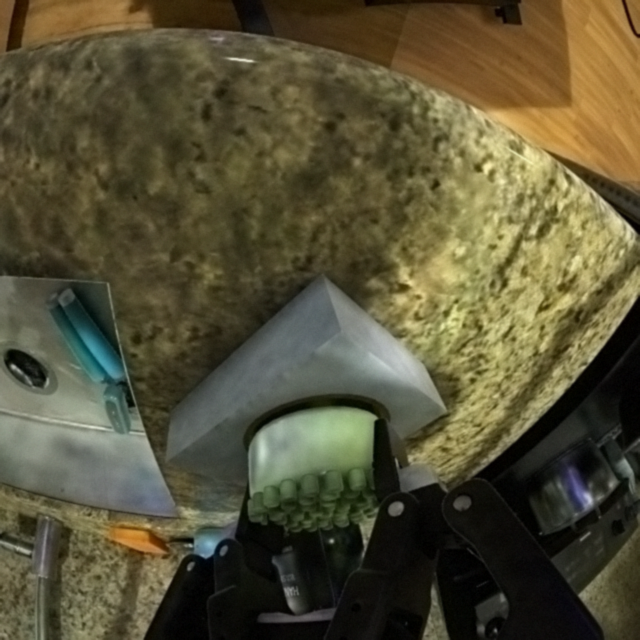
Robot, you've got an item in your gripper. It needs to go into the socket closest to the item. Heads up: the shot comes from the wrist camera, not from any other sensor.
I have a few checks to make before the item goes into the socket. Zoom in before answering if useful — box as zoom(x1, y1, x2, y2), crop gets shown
zoom(180, 340, 420, 580)
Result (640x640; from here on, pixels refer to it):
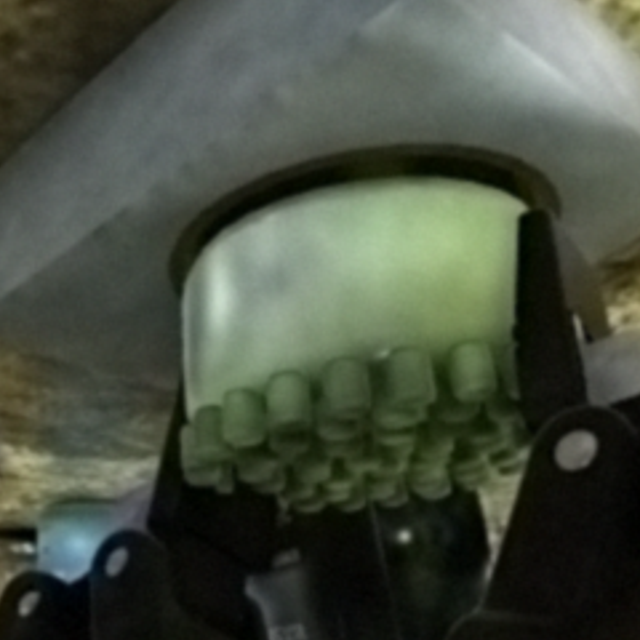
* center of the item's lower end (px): (368, 268)
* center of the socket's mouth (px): (369, 262)
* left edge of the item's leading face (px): (196, 292)
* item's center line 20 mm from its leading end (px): (386, 378)
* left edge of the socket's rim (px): (191, 292)
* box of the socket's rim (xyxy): [185, 155, 544, 337]
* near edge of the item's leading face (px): (349, 173)
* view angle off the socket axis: 62°
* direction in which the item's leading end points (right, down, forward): [-0.15, -0.64, 0.76]
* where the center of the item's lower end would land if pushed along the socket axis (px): (365, 256)
